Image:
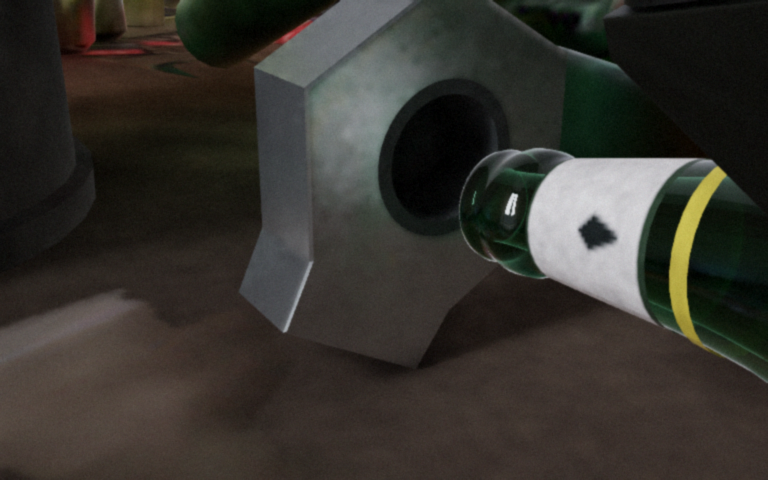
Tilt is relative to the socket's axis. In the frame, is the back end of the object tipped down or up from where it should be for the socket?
up

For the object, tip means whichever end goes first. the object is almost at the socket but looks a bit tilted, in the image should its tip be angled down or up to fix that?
its tip should be angled up.

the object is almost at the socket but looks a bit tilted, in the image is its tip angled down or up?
its tip is angled down.

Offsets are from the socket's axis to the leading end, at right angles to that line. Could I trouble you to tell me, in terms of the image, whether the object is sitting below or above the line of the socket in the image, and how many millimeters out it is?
Below, 4.8 mm

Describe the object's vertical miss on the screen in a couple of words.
Too far down

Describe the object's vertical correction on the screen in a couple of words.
Move it up

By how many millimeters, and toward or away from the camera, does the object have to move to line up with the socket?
14.8 mm toward the camera.

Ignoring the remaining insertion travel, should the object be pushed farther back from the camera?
No.

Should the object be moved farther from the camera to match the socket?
No
